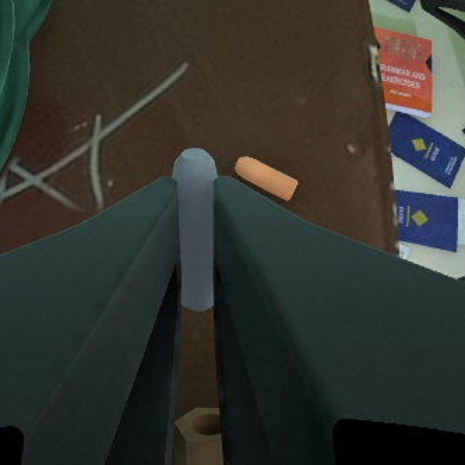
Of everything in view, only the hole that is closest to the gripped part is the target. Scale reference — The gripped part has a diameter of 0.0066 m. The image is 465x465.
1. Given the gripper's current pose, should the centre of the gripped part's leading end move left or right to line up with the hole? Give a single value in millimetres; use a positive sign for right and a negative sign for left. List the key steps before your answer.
Leading end at (198, 299), hole at (209, 424)
Gap along the axis ≈ 26.1 mm
Pushed straight in, it lands at (201, 425)
Its miss has a component of 8.3 px left
Scale that way ≈ 5.28 px/mm
Offset = 8.3 / 5.28 = 1.6 mm
=> 1.6
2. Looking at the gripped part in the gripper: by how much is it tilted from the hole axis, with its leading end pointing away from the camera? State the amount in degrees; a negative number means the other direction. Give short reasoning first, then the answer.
If it were straight, the gripped part would be seen about 70° from end-on
It's seen about 47° from end-on
Its tail end leans 70 - 47 = 23° closer to the camera, so its leading end points farther from the camera
=> 23
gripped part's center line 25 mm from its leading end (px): (194, 172)
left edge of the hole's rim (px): (190, 424)
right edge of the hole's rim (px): (229, 423)
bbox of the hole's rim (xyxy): [190, 414, 229, 435]
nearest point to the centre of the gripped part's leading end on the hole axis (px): (207, 299)
